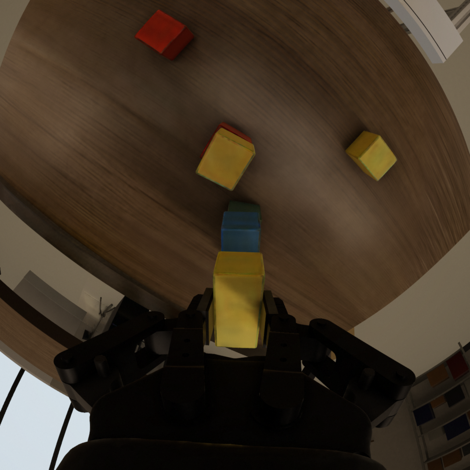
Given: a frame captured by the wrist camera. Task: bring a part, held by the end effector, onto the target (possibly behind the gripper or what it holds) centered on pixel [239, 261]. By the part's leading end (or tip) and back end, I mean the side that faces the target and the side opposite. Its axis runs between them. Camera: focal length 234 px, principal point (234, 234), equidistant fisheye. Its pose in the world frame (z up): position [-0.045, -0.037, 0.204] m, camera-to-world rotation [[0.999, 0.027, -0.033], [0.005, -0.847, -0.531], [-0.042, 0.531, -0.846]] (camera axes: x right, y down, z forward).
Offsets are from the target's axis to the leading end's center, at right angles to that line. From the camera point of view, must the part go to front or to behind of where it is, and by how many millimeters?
To front, 4.5 mm
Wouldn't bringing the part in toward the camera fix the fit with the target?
Yes
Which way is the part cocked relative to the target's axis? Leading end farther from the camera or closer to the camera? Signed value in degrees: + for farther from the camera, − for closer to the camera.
+11
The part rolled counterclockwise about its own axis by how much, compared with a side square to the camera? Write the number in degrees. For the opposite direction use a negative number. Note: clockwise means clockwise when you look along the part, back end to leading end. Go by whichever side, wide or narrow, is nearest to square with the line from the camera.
0
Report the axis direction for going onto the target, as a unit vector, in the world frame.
[0.00, 0.00, -1.00]
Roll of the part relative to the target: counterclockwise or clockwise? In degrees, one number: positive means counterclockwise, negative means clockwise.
-1
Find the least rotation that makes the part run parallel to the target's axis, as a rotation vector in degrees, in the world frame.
[11, 0, 0]
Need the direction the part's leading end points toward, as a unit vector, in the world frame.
[0.00, -0.19, -0.98]
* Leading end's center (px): (238, 289)
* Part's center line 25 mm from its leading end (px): (237, 312)
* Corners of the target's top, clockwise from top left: (219, 228), (261, 229), (256, 289), (222, 287)
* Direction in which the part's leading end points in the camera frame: [0.04, -0.36, 0.93]
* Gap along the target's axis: 26.6 mm
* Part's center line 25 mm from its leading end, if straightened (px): (237, 317)
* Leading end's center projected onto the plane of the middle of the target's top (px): (239, 266)
